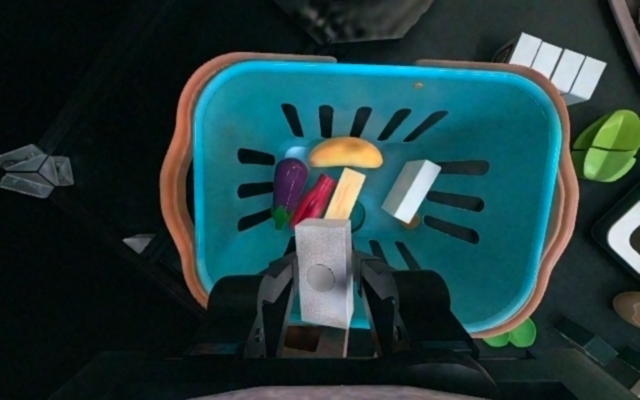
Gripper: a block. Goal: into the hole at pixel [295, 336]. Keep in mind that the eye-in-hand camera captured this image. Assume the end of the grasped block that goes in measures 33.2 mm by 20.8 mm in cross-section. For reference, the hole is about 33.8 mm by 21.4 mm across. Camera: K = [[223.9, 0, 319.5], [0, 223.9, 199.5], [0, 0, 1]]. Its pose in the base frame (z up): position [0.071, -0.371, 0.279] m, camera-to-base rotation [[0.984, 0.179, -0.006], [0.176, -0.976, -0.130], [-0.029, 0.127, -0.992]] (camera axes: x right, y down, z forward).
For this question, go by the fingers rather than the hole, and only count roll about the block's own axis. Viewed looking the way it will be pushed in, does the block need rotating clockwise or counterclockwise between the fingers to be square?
counterclockwise
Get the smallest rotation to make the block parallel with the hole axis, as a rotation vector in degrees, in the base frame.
[-2, 0, -4]
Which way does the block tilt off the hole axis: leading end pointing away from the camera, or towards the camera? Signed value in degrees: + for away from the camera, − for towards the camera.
1
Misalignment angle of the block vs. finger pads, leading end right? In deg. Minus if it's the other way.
1
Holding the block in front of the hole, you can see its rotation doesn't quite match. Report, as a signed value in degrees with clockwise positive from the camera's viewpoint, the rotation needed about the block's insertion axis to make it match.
-7 degrees
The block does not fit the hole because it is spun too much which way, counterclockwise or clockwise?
clockwise
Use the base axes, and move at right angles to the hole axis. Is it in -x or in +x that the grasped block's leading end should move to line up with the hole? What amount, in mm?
-x, 22.5 mm
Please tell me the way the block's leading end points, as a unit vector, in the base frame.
[0.23, -0.97, -0.03]
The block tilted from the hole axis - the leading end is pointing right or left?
Right
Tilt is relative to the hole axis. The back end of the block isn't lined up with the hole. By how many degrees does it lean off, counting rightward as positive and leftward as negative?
-4°
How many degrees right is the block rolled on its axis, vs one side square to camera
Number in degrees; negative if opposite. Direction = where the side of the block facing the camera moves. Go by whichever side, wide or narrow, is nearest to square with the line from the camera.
-18
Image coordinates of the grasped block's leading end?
(328, 315)
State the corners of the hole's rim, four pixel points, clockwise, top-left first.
(279, 323), (321, 330), (315, 352), (267, 344)
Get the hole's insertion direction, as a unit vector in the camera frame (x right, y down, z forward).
[-0.02, 0.99, 0.13]
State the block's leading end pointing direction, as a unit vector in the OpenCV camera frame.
[0.05, 0.99, 0.15]
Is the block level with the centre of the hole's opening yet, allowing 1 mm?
No
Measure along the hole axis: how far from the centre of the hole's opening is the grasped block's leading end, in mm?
17.4 mm
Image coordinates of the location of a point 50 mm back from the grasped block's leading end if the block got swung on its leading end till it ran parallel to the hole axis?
(329, 247)
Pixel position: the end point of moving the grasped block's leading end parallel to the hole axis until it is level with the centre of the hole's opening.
(327, 338)
